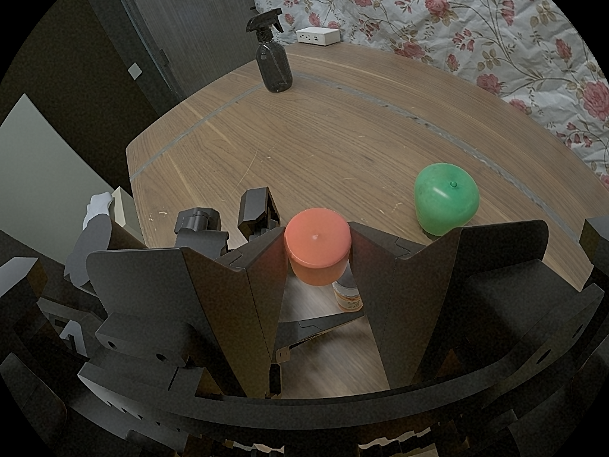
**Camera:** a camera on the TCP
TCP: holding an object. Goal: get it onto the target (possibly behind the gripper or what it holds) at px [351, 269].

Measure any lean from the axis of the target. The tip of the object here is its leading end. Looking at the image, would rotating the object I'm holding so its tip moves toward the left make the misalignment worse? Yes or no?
Yes
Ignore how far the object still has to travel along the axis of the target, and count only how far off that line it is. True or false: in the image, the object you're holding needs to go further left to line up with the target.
False
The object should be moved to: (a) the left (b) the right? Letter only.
b
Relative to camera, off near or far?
Near
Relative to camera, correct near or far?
Far
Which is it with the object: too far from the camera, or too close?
Too close to the camera, 1.6 mm.
